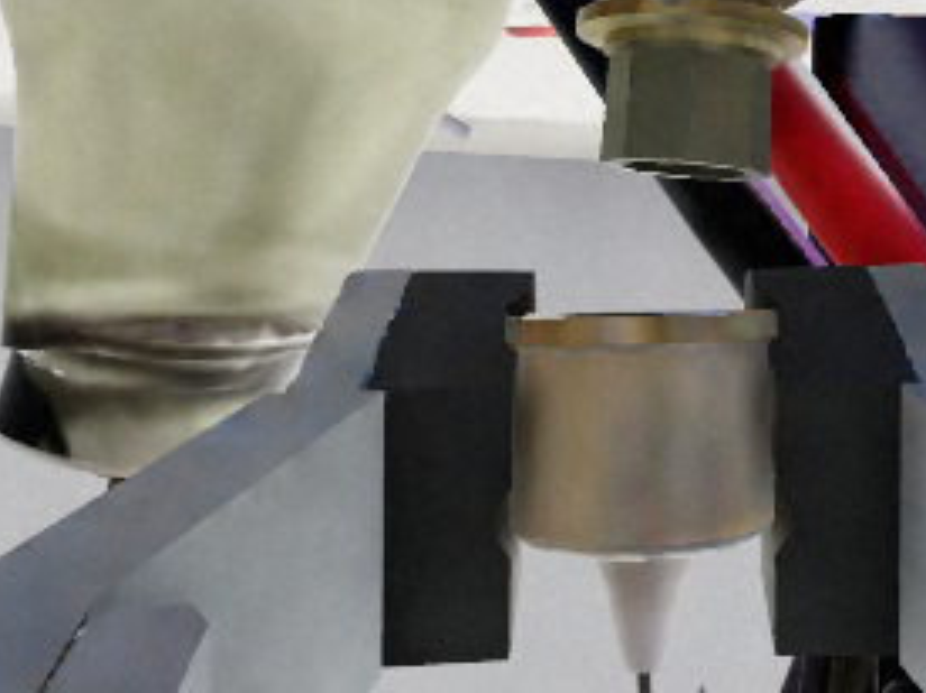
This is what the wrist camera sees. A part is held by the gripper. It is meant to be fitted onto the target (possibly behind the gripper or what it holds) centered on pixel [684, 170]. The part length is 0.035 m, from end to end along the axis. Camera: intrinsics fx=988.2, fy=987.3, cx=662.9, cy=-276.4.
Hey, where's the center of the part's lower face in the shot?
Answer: [641, 313]
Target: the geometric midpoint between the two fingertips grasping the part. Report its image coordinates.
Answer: [640, 343]
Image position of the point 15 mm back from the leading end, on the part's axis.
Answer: [642, 580]
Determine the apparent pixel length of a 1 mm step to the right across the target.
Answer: 12.4
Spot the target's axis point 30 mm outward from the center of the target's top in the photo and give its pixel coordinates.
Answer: [655, 665]
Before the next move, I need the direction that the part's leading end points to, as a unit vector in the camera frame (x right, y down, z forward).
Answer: [-0.02, -0.87, 0.50]
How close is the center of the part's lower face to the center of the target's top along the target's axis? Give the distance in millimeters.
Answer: 10.1 mm
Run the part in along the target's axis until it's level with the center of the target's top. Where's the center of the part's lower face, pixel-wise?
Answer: [652, 163]
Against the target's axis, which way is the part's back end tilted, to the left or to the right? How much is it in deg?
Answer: 5 deg right
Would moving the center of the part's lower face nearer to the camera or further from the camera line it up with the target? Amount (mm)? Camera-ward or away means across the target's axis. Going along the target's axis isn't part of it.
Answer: Can't tell exactly from this view: somewhere between 2.0 mm nearer and 9.0 mm further. I'd look again from closer, or from another side.
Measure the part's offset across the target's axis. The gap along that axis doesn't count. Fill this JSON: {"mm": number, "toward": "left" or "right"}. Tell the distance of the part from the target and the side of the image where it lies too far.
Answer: {"mm": 2.6, "toward": "left"}
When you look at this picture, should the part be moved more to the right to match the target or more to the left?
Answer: right
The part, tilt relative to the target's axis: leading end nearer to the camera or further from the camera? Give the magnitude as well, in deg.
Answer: 0 deg
